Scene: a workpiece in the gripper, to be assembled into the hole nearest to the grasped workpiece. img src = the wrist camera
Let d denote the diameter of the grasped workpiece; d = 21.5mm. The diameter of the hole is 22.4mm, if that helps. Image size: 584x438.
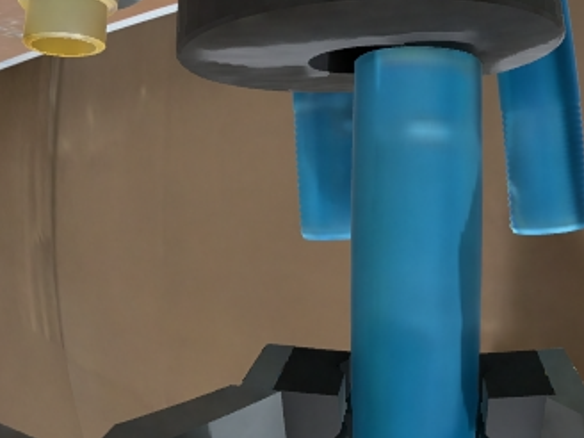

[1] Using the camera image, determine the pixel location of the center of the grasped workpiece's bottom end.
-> (418, 62)

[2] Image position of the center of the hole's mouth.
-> (371, 60)

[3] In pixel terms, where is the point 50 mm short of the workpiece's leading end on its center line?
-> (415, 355)

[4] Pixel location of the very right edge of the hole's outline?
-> (435, 56)

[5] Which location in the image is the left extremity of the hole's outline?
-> (308, 65)

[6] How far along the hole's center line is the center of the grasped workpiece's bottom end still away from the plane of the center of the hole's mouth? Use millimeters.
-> 1.4 mm

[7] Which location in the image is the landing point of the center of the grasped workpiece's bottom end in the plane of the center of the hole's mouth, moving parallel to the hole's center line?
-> (417, 54)

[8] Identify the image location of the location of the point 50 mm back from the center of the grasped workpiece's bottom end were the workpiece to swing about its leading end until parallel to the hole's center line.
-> (440, 352)

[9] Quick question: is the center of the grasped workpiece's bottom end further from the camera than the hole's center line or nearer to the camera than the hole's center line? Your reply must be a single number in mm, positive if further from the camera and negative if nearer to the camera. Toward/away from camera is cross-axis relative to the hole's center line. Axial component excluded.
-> -2.9

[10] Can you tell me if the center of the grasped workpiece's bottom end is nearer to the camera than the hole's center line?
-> Yes

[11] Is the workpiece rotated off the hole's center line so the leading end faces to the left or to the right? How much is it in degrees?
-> Right, 5 deg

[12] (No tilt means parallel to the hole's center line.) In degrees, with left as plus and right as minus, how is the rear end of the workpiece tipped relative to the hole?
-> +5°
